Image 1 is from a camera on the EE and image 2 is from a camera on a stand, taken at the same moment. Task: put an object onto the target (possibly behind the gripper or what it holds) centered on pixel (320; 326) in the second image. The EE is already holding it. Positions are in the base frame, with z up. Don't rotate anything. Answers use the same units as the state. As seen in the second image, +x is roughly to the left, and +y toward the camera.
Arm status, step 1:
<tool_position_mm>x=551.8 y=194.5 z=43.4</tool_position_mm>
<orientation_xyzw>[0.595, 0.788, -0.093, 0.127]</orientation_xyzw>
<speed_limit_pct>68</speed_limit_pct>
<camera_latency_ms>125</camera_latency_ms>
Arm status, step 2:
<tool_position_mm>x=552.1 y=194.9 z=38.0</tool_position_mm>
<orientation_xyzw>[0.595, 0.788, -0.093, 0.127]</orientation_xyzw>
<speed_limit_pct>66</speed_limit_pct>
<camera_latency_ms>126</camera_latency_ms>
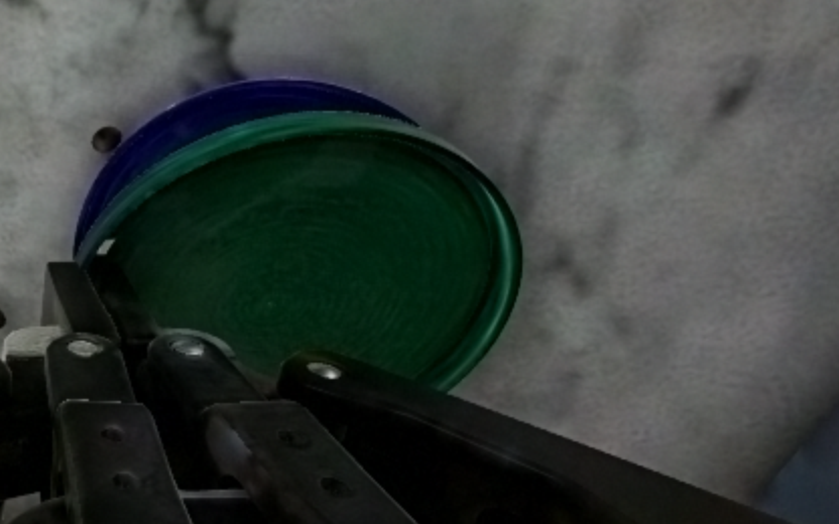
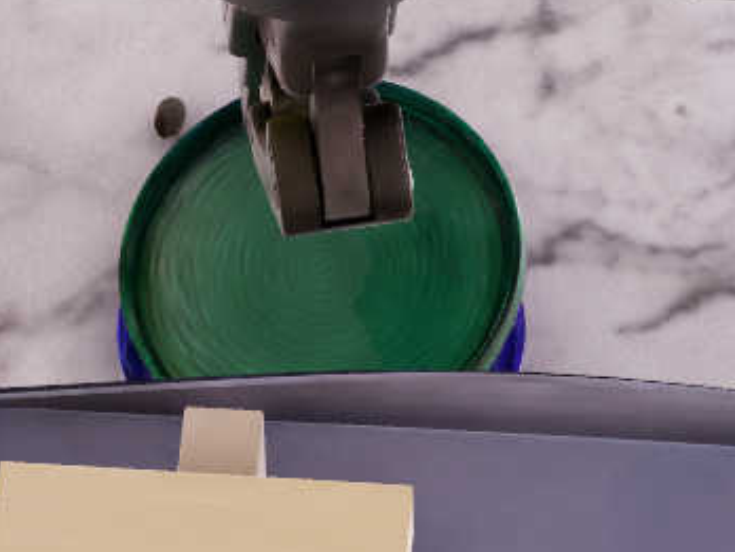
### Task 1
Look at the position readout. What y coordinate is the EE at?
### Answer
194.9
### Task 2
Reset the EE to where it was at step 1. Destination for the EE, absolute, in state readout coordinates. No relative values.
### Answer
x=551.8 y=194.5 z=43.4
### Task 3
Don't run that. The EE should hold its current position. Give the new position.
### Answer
x=552.1 y=194.9 z=38.0
